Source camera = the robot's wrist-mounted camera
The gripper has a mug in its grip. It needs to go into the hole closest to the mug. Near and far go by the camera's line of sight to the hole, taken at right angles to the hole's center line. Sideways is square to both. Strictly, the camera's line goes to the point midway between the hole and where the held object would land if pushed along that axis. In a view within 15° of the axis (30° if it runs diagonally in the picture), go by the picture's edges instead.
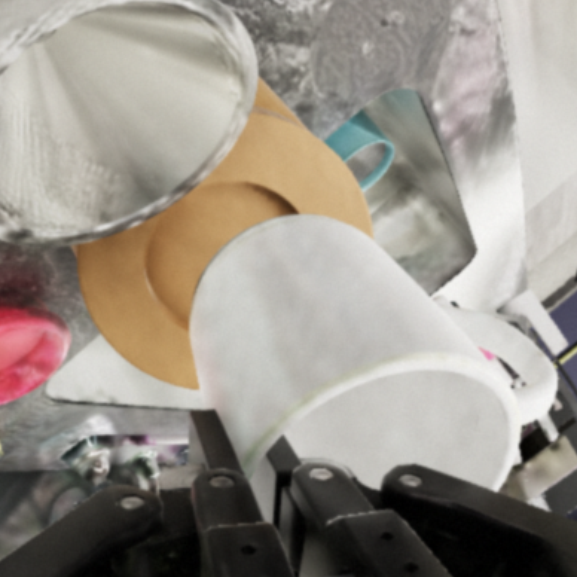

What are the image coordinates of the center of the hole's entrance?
[230, 264]
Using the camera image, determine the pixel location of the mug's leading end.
[290, 306]
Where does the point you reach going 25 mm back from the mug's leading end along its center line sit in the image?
[310, 345]
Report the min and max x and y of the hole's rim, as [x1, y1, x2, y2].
[144, 181, 313, 339]
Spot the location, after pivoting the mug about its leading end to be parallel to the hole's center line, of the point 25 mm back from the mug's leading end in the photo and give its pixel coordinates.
[307, 340]
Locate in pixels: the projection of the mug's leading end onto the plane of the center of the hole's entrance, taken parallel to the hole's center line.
[253, 236]
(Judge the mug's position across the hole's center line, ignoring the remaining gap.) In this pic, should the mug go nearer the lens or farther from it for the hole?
Farther
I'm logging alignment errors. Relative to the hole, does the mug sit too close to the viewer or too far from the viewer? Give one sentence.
It sits too close to the viewer.
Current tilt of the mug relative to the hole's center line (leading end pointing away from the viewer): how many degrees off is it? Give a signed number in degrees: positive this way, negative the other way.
-6
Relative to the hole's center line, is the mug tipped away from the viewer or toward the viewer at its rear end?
Away
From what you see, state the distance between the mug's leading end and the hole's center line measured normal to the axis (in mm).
16.7
